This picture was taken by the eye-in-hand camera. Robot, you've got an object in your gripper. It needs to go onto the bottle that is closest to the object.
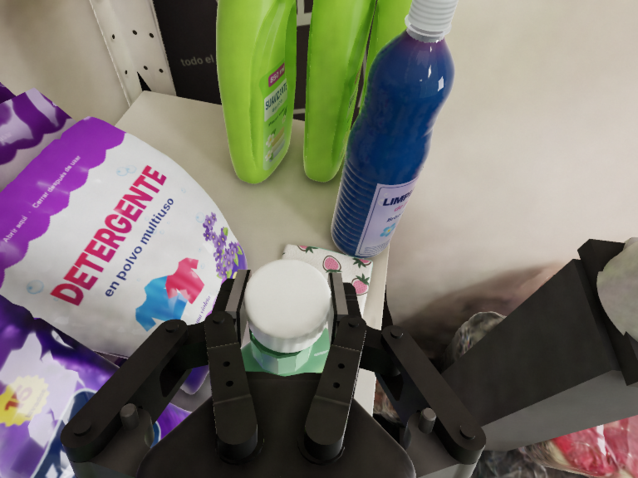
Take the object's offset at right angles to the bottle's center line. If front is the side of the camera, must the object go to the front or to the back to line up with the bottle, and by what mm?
To the front, 4 mm.

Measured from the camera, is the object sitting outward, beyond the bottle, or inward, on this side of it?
Outward

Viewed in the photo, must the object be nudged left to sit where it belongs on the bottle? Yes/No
Yes

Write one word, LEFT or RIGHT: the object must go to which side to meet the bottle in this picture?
LEFT

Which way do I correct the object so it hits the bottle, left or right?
left

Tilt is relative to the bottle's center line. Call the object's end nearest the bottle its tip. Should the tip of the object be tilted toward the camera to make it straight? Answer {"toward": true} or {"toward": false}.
{"toward": true}

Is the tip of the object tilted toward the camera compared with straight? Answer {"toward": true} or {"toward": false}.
{"toward": false}

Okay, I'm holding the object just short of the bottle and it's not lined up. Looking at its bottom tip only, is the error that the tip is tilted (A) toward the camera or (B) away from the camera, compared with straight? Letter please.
B
